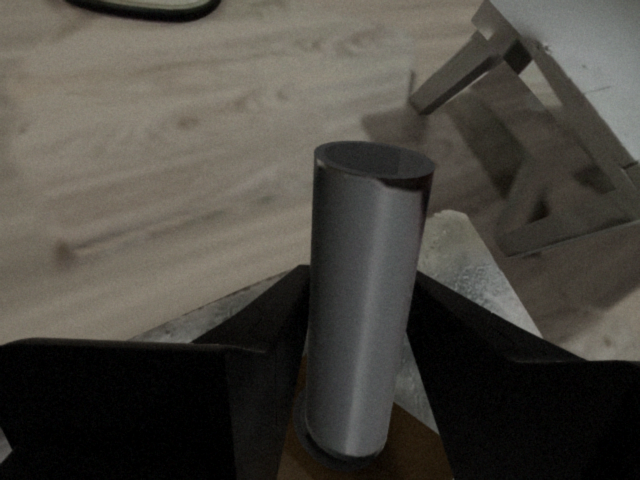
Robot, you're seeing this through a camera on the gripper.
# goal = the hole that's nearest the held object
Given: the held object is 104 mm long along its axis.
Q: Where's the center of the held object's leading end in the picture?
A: (344, 423)
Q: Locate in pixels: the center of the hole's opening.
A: (337, 419)
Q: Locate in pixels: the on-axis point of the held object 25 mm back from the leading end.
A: (349, 374)
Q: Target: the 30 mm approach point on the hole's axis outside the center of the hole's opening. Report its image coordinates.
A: (338, 375)
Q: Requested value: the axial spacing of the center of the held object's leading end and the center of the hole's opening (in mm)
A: 8
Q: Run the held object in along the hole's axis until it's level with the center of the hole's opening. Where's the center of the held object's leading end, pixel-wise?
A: (344, 433)
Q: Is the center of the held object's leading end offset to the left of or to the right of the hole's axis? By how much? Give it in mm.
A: 3 mm right
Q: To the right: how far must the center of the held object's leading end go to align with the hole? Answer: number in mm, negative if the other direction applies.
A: -3
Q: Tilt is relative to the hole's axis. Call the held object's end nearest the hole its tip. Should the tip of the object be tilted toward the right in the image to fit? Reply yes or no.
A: yes
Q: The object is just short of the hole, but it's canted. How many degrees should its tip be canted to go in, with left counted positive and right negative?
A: -2.4°
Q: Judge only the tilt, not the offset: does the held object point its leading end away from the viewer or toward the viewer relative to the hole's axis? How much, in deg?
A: 10.5 degrees toward
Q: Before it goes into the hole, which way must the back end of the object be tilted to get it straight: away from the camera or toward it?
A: The back end must be tilted 10.5° toward the camera.
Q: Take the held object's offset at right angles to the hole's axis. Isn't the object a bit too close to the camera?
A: Yes
